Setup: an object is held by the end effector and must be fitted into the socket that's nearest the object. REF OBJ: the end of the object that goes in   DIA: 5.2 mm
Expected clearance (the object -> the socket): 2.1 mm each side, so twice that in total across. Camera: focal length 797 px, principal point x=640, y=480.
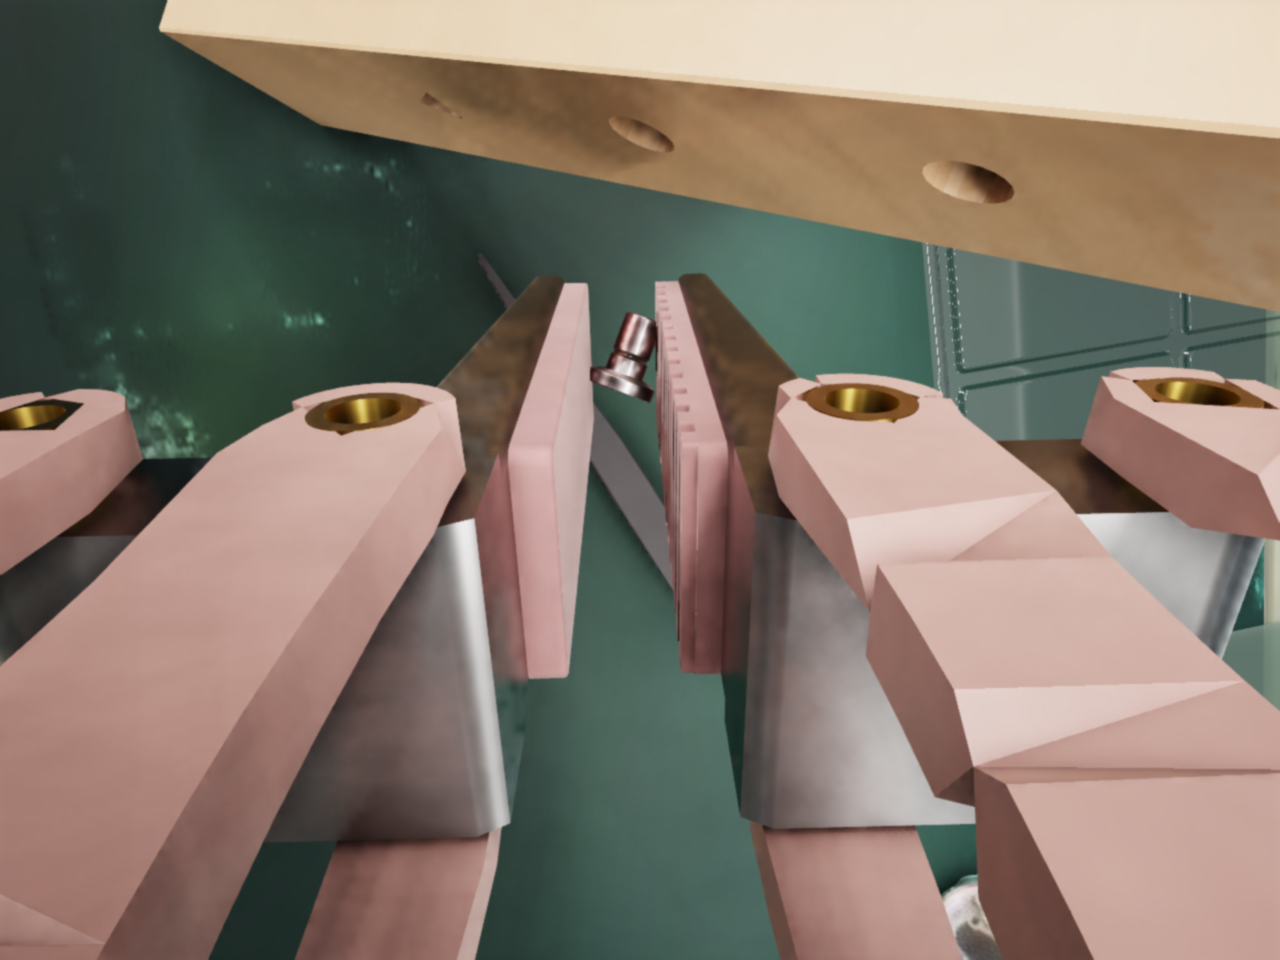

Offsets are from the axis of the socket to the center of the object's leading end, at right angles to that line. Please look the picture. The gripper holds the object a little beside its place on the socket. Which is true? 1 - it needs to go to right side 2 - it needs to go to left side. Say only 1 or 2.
2

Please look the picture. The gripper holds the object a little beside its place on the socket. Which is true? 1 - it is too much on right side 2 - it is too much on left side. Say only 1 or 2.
1

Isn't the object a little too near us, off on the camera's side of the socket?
Yes

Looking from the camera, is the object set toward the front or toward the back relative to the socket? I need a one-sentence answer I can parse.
It is set toward the front.

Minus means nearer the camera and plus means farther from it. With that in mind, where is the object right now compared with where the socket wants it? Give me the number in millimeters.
-3.2 mm
